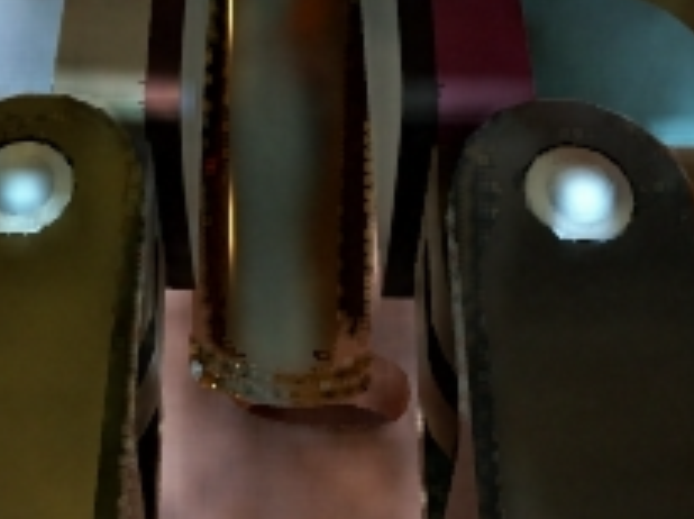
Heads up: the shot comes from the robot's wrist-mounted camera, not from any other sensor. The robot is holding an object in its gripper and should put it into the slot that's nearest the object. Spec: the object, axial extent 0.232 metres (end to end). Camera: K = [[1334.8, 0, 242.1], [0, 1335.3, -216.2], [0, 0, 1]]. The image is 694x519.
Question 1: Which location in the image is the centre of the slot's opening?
(318, 384)
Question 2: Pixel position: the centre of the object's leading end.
(280, 376)
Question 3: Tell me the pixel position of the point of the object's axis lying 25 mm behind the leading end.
(282, 252)
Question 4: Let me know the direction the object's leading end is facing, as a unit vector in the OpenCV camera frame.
[0.01, 0.79, 0.61]
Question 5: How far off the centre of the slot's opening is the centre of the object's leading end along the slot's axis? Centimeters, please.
1.07 cm
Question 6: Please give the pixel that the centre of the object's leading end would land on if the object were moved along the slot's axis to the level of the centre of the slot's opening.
(281, 404)
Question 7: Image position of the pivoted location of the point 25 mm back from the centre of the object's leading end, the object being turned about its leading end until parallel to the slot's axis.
(276, 298)
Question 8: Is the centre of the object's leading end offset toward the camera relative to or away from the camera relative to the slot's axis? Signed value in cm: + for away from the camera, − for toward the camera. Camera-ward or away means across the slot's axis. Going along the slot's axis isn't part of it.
-0.23
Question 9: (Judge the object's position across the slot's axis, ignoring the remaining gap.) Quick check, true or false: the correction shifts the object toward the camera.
False
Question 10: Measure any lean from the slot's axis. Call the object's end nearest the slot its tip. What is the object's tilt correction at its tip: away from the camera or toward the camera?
The tip needs 11° away from the camera.
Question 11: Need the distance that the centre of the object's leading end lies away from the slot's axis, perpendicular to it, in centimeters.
0.51
